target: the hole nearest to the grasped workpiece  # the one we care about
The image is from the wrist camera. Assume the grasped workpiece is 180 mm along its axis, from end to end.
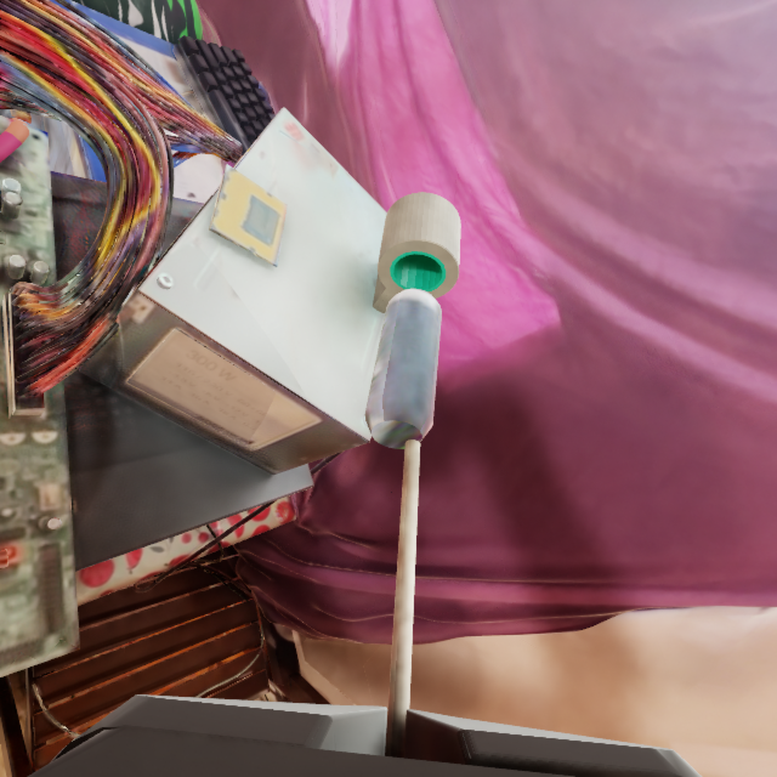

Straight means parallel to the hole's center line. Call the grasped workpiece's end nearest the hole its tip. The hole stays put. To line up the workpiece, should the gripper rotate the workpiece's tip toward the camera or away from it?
Rotate the tip 8° toward the camera.
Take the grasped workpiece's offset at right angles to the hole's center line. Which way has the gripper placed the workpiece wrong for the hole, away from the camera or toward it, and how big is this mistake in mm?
Toward the camera, 15.3 mm.
